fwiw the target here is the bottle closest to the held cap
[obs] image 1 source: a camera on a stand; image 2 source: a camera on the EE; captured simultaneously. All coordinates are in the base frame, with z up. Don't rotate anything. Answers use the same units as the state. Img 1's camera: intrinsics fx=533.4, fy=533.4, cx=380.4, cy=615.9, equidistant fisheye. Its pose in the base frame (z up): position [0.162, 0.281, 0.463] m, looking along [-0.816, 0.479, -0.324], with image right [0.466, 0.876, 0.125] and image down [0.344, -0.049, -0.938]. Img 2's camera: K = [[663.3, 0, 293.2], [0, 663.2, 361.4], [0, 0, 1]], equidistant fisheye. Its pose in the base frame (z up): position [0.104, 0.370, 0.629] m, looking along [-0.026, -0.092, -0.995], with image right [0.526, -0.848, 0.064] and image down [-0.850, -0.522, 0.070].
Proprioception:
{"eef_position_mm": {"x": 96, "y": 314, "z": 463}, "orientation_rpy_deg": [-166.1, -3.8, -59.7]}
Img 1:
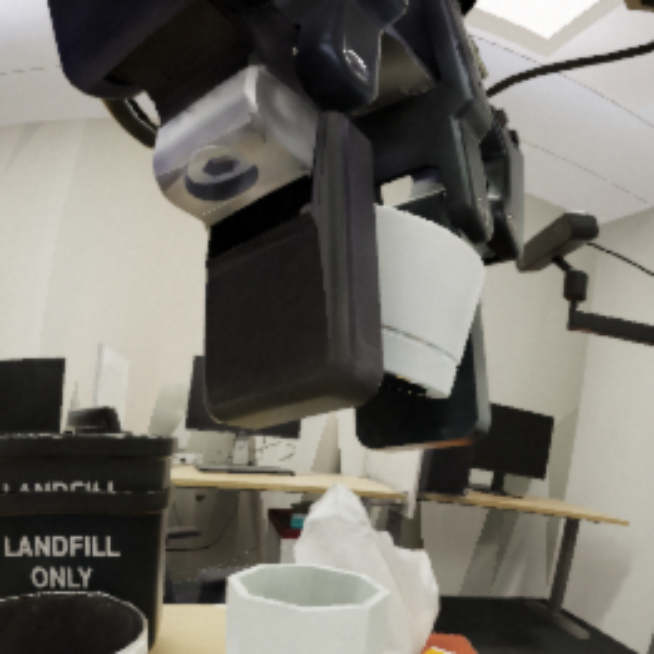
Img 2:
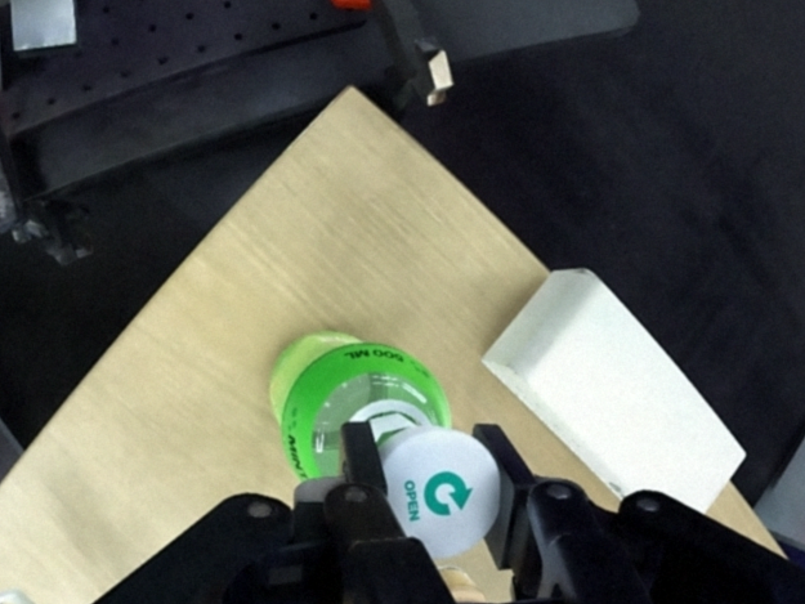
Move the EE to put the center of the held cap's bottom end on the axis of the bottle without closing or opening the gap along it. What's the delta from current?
{"x": 0, "y": -2, "z": 0}
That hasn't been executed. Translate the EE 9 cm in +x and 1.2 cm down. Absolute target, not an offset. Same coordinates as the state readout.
{"x": 186, "y": 314, "z": 451}
